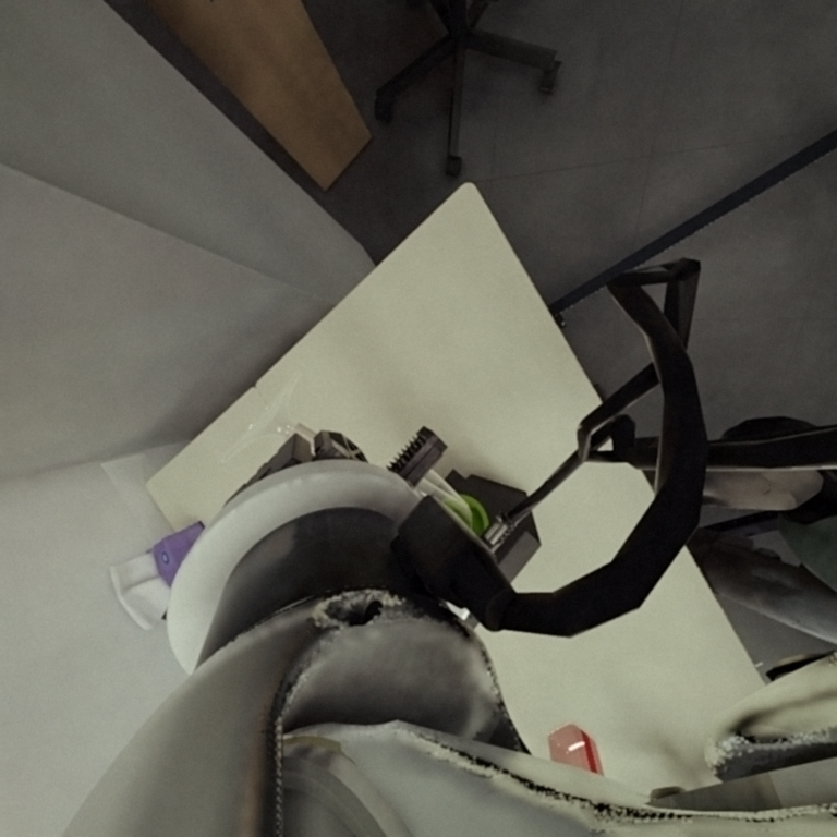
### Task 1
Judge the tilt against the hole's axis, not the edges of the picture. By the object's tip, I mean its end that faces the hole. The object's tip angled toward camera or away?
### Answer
toward
